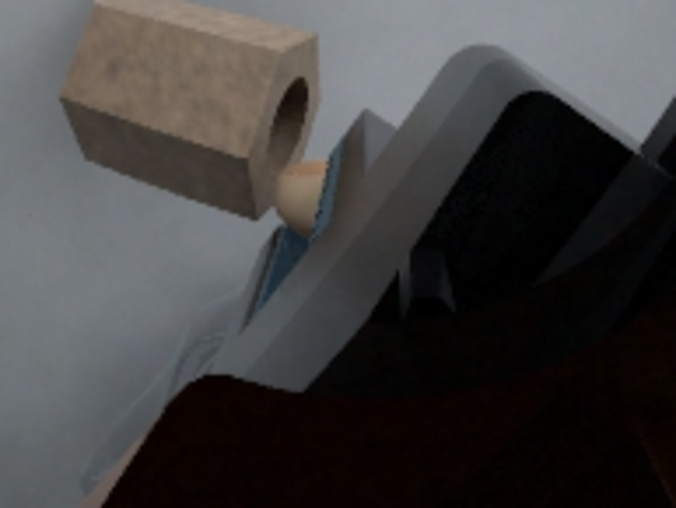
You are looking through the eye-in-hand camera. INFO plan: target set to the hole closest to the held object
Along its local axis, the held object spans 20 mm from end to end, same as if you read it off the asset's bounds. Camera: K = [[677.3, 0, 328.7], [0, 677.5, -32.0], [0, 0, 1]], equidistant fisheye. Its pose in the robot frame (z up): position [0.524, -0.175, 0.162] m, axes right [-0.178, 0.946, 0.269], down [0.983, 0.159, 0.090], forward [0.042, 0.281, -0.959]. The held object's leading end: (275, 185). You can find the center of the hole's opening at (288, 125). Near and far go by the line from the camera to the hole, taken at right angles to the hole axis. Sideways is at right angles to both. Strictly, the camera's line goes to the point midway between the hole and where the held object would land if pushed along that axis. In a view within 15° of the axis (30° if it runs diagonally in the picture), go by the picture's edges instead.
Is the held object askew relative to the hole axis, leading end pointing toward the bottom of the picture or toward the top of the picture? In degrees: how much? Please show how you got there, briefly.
Leading end at (275, 185)
10 mm back along its center line: (335, 204)
If it were straight, that would be at (336, 203)
The difference has a component of 0.8 px toward the bottom of the picture
At about 6.47 px/mm, that's 0.8 / 6.47 = 0.1 mm
Its rear end leans asin(0.1 / 10) = 1° that way, so its leading end points toward the top of the picture
Answer: Up, 1°

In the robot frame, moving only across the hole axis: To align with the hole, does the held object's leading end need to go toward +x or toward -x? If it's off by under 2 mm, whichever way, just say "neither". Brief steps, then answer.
Move toward the bottom of the picture ≈ -10.0 mm, along [0.94, -0.18, 0.28]
Move further from the camera ≈ 7.3 mm, along [0.33, 0.52, -0.79]
x: -10.0 × 0.94 + 7.3 × 0.33 = -7.0 mm
Answer: -x

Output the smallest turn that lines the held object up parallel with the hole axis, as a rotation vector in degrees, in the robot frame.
[-2, 0, 0]

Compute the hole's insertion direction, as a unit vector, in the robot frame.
[0.00, -0.84, -0.55]

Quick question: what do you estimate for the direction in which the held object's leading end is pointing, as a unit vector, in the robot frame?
[0.00, -0.81, -0.58]

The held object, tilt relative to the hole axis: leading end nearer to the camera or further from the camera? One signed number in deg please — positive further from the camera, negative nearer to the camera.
+2

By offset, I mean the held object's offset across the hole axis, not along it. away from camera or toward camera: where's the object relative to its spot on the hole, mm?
toward camera, 7.3 mm

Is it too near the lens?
Yes
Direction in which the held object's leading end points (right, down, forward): [-0.93, -0.18, 0.33]
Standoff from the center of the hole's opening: 3.0 mm
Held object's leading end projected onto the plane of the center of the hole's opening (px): (258, 180)
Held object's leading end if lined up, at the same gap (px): (305, 130)
